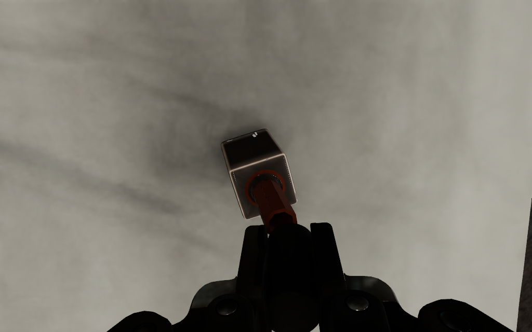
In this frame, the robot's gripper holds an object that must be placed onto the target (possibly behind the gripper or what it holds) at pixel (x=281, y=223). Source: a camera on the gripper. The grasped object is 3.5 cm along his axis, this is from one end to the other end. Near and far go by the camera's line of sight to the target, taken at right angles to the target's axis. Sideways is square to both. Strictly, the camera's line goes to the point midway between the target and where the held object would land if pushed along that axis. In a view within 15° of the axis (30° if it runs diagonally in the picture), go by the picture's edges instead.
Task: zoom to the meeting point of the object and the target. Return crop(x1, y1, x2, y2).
crop(220, 152, 400, 332)
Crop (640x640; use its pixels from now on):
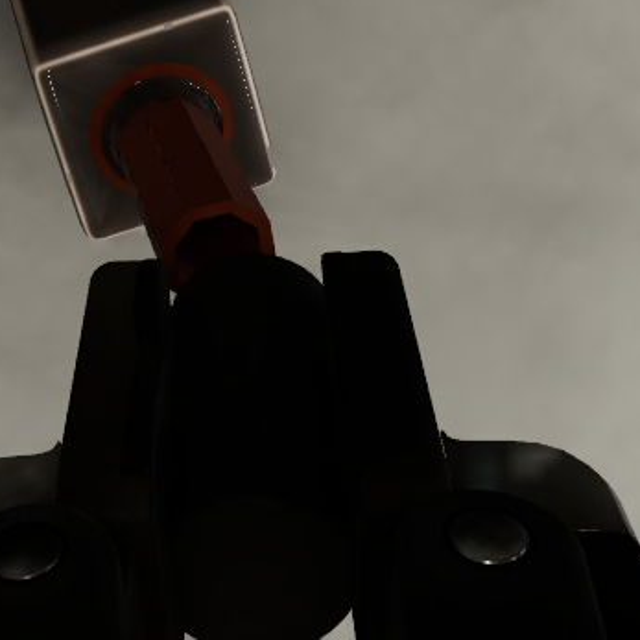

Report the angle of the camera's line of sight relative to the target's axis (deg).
31

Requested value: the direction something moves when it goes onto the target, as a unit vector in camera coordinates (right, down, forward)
[-0.19, -0.34, 0.92]

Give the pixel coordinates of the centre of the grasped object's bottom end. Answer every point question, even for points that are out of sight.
x=252, y=322

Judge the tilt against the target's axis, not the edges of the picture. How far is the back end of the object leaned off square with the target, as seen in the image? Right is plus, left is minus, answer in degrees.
-14°

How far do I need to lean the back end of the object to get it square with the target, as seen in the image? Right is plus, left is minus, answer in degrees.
14°

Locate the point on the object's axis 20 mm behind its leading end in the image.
x=254, y=454

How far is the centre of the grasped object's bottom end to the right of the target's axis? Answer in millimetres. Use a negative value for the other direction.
0.2

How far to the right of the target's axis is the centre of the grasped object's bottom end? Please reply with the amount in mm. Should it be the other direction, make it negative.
0.2

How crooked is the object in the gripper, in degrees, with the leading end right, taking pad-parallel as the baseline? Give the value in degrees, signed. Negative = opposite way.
1

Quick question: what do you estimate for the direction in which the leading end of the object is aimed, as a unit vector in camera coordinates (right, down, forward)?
[0.05, -0.41, 0.91]

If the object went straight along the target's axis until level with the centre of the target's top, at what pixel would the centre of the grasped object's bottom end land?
x=237, y=289

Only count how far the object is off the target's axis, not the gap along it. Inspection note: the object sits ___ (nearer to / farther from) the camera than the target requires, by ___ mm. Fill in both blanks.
Farther from, 4.9 mm

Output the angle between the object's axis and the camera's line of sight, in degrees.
35
